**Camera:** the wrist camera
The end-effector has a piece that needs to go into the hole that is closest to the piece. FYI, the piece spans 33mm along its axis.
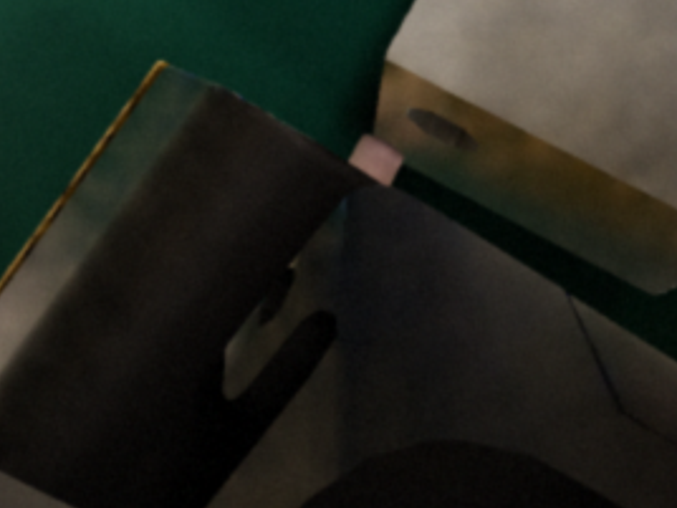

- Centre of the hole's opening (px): (442, 129)
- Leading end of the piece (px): (384, 144)
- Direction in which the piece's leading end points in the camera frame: [0.48, -0.82, 0.31]
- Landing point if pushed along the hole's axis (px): (391, 132)
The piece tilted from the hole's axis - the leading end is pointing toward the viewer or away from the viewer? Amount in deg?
4.0° toward
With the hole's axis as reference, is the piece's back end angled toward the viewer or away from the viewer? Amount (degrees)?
4.0° away
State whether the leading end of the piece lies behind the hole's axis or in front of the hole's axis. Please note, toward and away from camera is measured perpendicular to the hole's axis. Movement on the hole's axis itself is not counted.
Behind
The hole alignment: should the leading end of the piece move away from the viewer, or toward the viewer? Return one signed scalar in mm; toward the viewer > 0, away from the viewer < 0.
10.9
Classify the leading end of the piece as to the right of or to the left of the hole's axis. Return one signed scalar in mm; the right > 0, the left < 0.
-4.8
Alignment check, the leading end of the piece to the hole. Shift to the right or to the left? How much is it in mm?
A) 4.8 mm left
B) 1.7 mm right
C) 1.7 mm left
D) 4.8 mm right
D
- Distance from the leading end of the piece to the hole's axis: 11.9 mm
